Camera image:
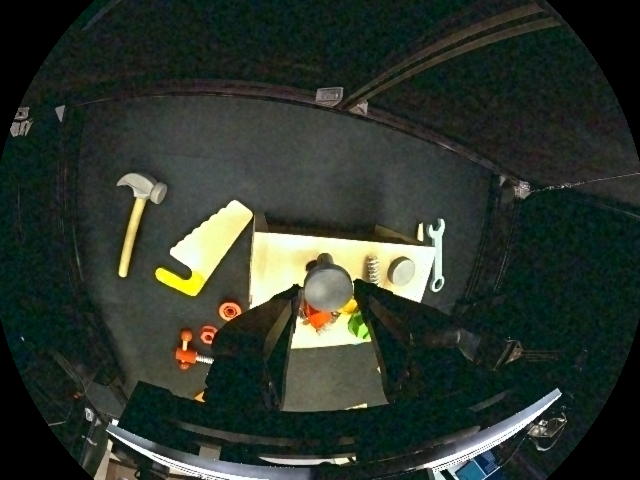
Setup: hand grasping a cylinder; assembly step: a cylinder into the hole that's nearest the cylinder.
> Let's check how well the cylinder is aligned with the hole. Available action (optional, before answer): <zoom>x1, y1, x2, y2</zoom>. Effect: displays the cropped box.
<zoom>280, 220, 380, 320</zoom>
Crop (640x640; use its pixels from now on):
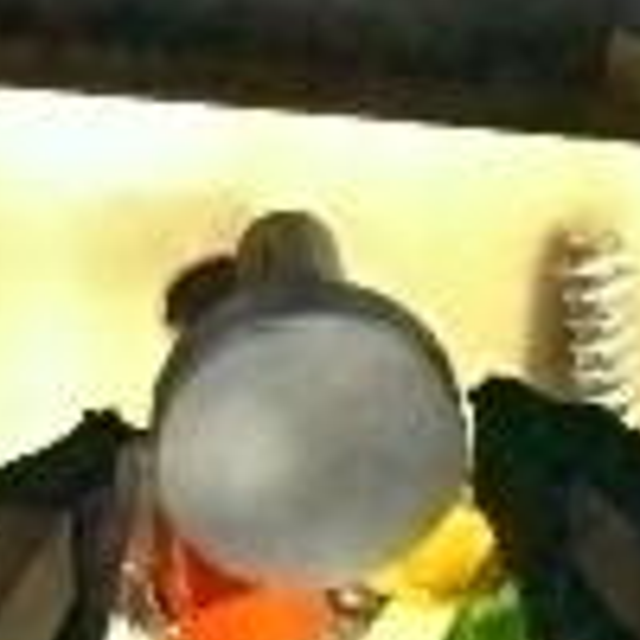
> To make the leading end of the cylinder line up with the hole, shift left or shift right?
Left
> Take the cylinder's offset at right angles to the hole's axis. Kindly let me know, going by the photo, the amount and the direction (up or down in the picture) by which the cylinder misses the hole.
Up, 12 mm
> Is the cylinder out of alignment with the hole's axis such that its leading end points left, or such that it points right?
Right
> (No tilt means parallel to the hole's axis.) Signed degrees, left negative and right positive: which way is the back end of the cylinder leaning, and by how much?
-16°
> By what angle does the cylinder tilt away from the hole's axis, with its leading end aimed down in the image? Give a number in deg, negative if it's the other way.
-1
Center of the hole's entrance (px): (218, 310)
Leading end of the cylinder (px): (287, 257)
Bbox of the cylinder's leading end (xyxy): [235, 207, 340, 304]
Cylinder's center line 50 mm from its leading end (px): (307, 441)
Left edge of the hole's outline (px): (162, 316)
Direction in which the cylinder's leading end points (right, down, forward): [-0.02, -0.30, 0.96]
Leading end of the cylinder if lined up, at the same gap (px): (240, 341)
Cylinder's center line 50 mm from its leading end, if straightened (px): (438, 420)
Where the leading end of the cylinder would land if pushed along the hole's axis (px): (262, 229)
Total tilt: 16°
